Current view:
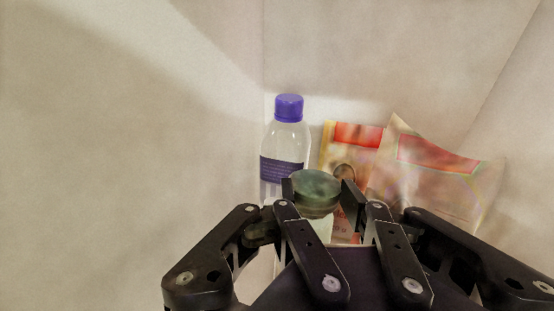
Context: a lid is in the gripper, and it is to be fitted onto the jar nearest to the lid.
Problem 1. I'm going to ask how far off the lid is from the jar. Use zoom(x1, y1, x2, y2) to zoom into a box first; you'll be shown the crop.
zoom(270, 160, 370, 260)
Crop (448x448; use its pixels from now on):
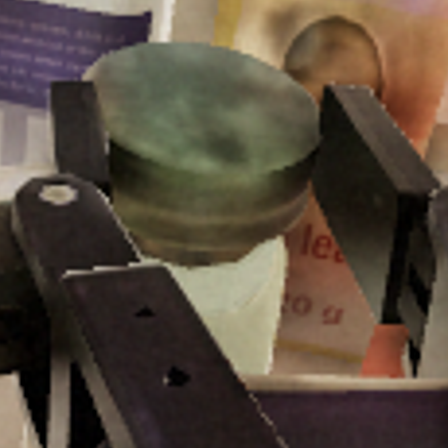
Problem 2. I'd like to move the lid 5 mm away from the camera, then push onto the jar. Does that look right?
Not yet. Tilt the lid's top 8 deg toward the camera, pivoting on its leading end. Then make that move, and push it straight on.
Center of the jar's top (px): (182, 196)
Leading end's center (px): (186, 170)
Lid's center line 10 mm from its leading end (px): (194, 125)
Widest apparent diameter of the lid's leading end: 243 px
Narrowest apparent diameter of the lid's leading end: 140 px
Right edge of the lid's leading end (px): (310, 194)
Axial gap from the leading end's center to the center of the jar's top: 12 mm
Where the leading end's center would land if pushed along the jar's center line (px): (179, 216)
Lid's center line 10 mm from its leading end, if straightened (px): (192, 129)
